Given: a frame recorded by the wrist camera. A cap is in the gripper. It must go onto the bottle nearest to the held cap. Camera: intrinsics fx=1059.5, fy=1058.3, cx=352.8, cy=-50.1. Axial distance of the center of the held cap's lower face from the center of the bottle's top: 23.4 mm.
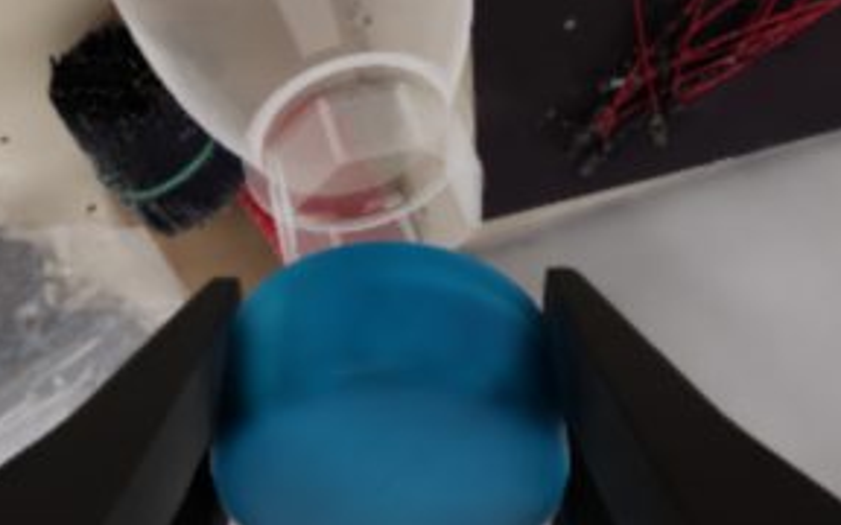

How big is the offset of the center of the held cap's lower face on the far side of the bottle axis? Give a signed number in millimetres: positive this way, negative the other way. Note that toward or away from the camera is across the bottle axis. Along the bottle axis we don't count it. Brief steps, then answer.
Leading end at (388, 356), bottle at (384, 220)
Gap along the axis ≈ 23.4 mm
Pushed straight on, it lands at (336, 186)
Its miss has a component of 47.1 px nearer to the camera
Scale that way ≈ 5.52 px/mm
Offset = 47.1 / 5.52 = 8.5 mm
=> -8.5

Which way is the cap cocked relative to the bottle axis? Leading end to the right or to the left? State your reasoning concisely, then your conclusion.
Leading end at (388, 356)
10 mm back along its center line: (388, 446)
If it were straight, that would be at (416, 449)
The difference has a component of 25.2 px to the left
At about 10.87 px/mm, that's 25.2 / 10.87 = 2.3 mm
Its tail end leans asin(2.3 / 10) = 13° that way, so its leading end points to the right
=> right

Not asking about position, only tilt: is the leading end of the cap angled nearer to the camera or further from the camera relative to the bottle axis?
further
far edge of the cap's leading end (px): (417, 457)
